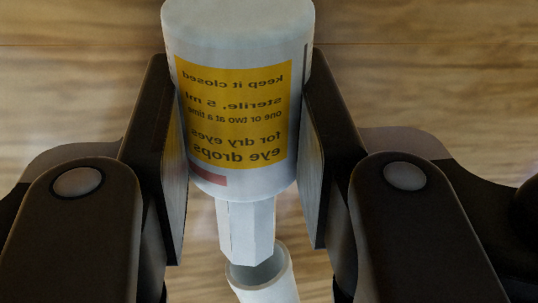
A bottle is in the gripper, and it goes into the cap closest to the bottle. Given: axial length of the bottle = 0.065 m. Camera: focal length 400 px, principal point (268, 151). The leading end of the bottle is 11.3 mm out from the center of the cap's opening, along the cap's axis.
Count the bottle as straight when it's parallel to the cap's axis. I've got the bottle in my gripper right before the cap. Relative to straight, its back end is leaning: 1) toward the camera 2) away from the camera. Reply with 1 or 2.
1

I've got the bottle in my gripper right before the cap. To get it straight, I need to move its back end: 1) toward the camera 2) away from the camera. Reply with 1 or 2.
2

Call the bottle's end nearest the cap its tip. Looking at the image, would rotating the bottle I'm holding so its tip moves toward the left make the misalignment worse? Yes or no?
Yes

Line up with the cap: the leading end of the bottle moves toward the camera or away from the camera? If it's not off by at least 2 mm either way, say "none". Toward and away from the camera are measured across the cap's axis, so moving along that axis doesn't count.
away

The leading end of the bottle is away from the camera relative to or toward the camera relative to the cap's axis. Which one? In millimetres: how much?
2.9 mm toward
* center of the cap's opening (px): (256, 261)
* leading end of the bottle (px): (248, 243)
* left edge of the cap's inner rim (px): (230, 272)
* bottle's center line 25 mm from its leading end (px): (245, 176)
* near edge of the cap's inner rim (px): (265, 283)
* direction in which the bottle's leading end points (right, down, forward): [-0.01, 0.76, 0.65]
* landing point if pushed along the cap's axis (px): (258, 269)
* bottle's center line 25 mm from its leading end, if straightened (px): (221, 171)
